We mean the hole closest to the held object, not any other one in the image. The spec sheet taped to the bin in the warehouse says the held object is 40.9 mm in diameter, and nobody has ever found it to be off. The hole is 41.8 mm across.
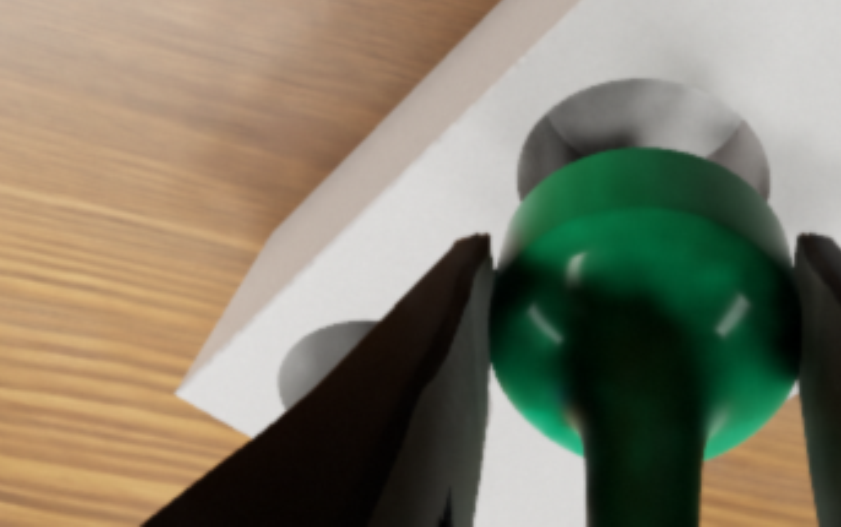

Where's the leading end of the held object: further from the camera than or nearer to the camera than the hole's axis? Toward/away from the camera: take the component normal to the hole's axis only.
Nearer
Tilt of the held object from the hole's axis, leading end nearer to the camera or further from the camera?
Further
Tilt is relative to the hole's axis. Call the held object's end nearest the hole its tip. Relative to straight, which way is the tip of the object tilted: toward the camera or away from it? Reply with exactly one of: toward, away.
away
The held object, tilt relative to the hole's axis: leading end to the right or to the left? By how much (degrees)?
0 degrees
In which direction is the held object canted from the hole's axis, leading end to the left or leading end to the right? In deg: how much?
0 degrees
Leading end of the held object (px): (645, 272)
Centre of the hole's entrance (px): (642, 185)
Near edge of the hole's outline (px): (644, 78)
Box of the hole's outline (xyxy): [517, 78, 770, 280]
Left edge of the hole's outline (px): (516, 182)
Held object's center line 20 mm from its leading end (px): (644, 394)
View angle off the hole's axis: 41 degrees
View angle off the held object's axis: 41 degrees
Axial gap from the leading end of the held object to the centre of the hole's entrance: 20 mm
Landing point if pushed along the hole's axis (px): (646, 177)
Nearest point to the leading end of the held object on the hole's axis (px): (640, 281)
